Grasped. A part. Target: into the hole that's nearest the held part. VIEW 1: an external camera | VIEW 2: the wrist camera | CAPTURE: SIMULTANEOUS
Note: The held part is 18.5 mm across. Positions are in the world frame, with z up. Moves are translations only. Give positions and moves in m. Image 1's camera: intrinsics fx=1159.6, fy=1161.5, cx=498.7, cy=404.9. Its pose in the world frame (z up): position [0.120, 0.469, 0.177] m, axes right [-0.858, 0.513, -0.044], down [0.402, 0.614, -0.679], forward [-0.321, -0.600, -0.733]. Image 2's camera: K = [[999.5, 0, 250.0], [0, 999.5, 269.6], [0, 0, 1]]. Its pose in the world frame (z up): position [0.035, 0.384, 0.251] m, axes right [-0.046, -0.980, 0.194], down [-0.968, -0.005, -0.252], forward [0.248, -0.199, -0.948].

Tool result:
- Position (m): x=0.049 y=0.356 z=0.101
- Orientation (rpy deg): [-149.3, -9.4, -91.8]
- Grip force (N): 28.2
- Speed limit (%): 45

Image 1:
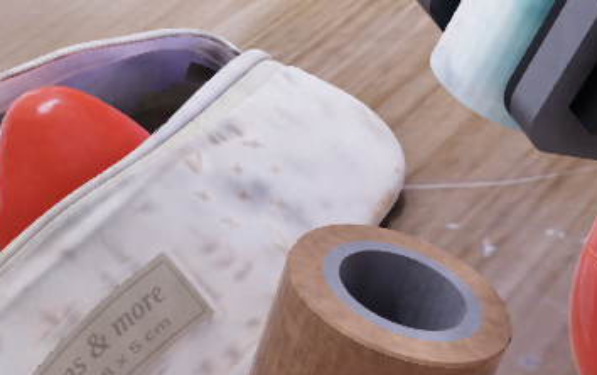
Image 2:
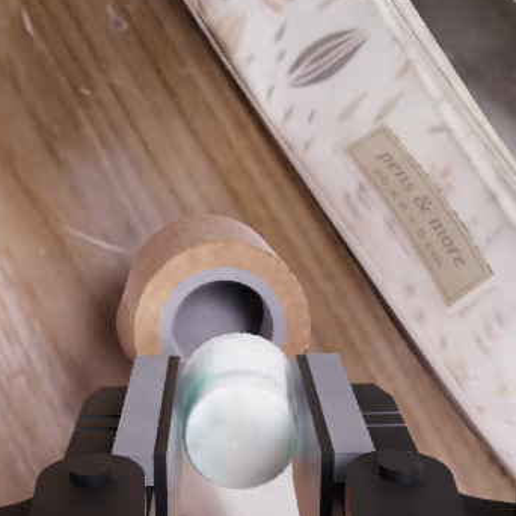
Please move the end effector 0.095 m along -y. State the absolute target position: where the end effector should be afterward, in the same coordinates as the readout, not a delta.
x=0.049 y=0.261 z=0.101
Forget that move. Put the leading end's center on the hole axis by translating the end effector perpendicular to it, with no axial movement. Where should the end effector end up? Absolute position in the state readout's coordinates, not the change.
x=0.049 y=0.355 z=0.101
